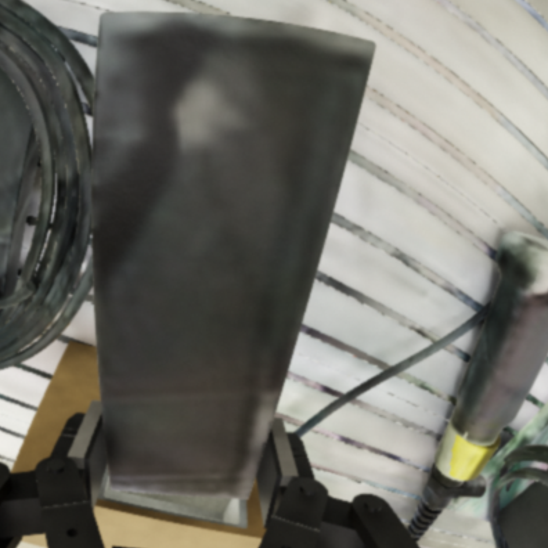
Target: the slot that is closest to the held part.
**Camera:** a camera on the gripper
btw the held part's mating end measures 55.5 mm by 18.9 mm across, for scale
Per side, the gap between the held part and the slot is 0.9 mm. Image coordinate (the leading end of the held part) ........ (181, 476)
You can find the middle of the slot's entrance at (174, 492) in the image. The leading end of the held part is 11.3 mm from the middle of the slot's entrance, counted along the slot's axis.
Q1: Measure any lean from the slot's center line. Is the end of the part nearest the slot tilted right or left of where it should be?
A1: right

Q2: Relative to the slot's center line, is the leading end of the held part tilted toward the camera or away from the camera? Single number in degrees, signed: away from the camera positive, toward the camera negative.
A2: 8

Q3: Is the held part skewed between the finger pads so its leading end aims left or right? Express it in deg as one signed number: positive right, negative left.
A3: 2

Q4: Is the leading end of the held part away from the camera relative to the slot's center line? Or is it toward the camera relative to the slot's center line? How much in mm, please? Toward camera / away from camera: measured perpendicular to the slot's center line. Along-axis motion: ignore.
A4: 0 mm
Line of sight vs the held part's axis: 35 deg
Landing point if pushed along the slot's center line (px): (174, 493)
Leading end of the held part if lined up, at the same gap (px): (181, 476)
